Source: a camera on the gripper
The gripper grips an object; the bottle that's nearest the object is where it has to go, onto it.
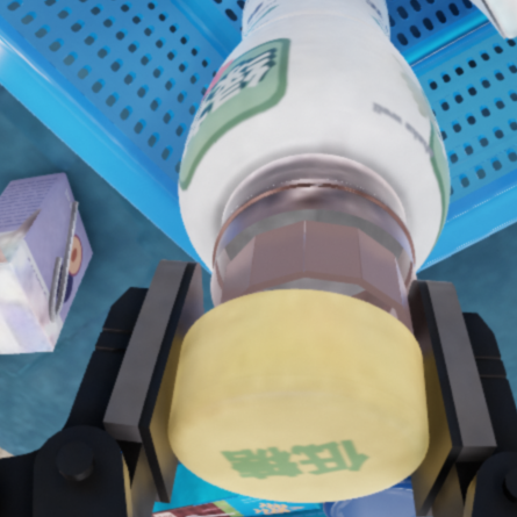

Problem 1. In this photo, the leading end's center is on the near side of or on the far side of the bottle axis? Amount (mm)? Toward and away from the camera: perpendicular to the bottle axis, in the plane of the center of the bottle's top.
0 mm
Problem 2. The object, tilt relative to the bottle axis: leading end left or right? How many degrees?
Right, 1°
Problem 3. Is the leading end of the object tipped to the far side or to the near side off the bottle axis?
Near side
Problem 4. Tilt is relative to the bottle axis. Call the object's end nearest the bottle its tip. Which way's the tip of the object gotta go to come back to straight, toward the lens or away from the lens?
Away
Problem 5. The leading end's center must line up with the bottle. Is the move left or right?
Right
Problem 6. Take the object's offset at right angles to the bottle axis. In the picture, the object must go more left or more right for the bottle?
More right
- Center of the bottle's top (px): [314, 347]
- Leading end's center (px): [301, 368]
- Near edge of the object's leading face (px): [300, 287]
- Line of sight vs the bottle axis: 48°
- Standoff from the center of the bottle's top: 5 mm
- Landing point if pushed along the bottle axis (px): [301, 348]
